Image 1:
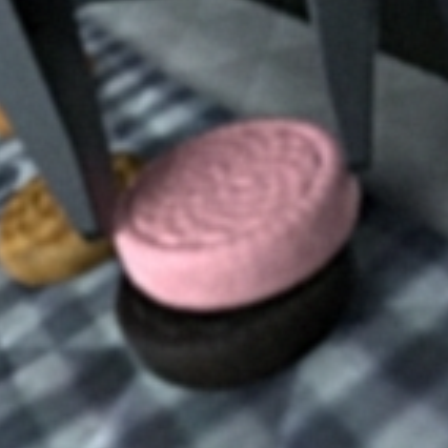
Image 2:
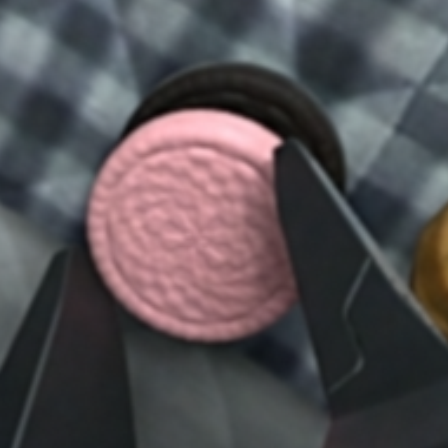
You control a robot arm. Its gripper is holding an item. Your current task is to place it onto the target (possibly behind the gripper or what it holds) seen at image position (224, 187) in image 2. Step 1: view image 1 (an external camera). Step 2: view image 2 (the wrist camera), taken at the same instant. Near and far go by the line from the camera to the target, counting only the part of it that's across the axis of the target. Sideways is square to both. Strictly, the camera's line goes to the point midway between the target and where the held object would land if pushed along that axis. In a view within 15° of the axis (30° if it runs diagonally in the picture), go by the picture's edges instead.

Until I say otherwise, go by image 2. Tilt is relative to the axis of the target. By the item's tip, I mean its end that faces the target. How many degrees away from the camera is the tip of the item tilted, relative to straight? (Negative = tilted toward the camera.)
-4°

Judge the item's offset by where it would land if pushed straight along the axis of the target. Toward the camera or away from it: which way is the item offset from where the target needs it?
Away
